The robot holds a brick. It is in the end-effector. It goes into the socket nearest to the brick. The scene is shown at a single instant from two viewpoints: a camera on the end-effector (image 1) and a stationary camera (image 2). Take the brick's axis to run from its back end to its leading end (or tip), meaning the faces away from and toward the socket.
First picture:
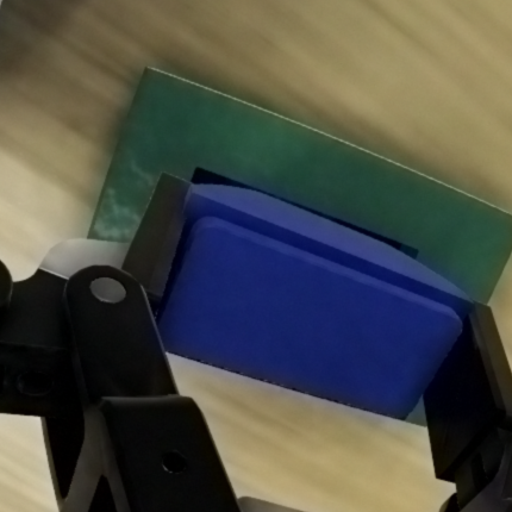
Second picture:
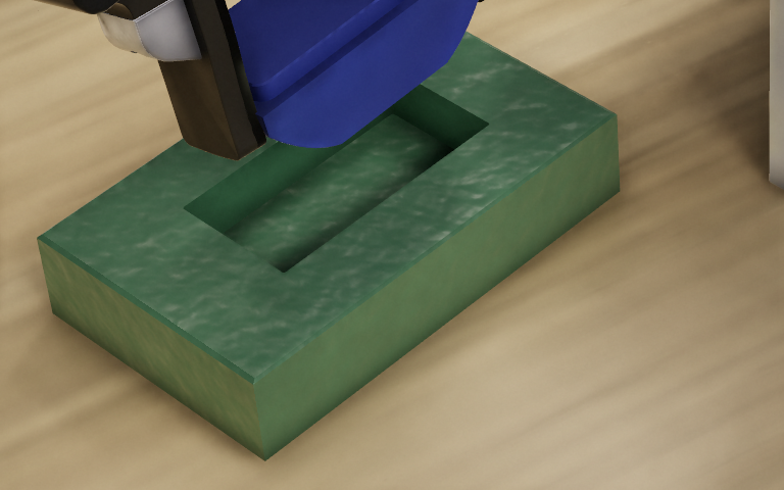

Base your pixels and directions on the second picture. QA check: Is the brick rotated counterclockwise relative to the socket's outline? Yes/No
No
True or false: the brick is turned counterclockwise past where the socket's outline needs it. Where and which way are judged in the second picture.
False
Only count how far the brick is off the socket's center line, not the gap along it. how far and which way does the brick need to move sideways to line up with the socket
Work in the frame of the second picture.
4.3 mm left
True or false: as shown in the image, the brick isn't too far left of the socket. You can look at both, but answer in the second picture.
True
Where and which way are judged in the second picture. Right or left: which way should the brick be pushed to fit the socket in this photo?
It should be pushed to the left.
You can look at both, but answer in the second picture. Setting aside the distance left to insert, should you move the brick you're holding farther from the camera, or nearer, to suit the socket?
Farther
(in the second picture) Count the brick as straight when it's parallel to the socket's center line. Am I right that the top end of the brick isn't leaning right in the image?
Yes
